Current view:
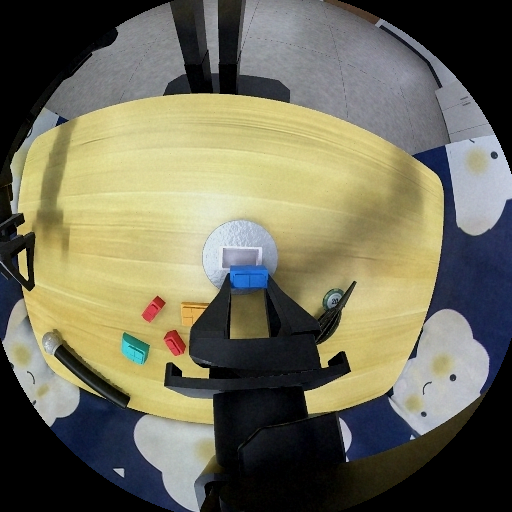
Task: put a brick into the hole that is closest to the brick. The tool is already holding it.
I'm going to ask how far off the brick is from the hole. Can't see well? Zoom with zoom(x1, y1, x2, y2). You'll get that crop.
zoom(200, 220, 300, 320)
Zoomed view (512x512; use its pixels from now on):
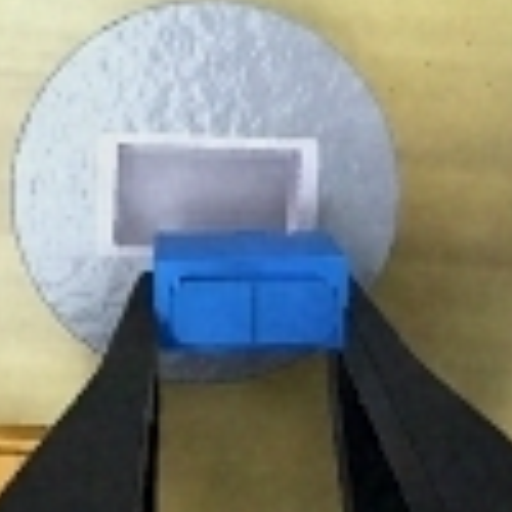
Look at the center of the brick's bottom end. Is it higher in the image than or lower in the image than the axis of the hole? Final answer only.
Lower
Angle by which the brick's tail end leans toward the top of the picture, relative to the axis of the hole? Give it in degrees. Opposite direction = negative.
-1
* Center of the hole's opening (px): (207, 198)
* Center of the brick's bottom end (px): (243, 274)
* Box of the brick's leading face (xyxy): [155, 231, 331, 316]
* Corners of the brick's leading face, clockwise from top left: (155, 232), (331, 231), (328, 314), (156, 316)
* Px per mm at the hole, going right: 5.0
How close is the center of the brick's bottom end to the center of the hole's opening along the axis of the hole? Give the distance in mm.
Unclear from nearly end-on: roughly 9 to 29 mm. A side view would settle it.
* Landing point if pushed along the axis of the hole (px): (234, 249)
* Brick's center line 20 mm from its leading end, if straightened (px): (253, 304)
